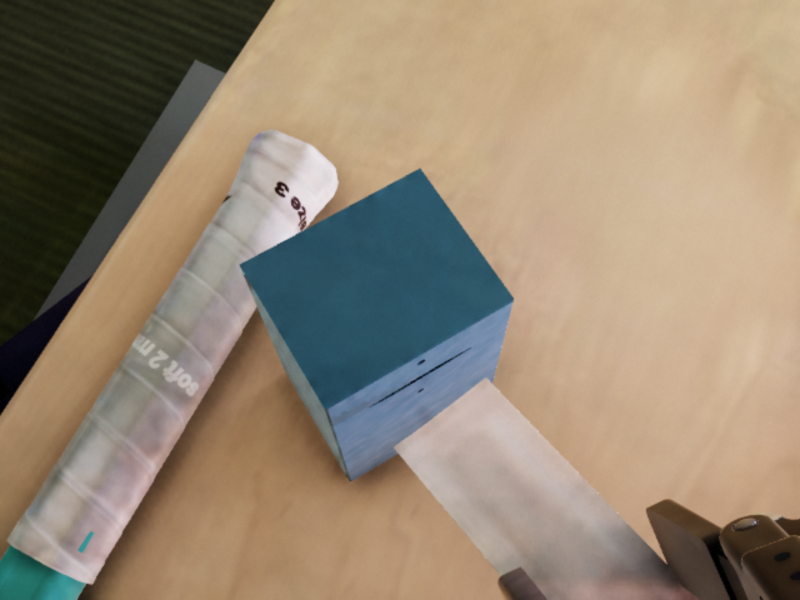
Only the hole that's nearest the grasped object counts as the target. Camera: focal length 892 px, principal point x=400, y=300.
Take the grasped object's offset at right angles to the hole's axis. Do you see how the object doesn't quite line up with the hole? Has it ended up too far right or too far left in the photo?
It's ended up too far left.
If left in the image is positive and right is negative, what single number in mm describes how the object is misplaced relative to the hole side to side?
+1 mm
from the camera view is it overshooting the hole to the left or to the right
to the left
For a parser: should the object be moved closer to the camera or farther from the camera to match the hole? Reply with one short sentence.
It should be moved farther from the camera.
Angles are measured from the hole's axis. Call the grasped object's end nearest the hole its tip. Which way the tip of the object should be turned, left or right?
It should be turned to the right.
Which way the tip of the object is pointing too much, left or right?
It points too much to the left.
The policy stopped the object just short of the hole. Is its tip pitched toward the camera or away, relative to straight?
Its tip is pitched away from the camera.
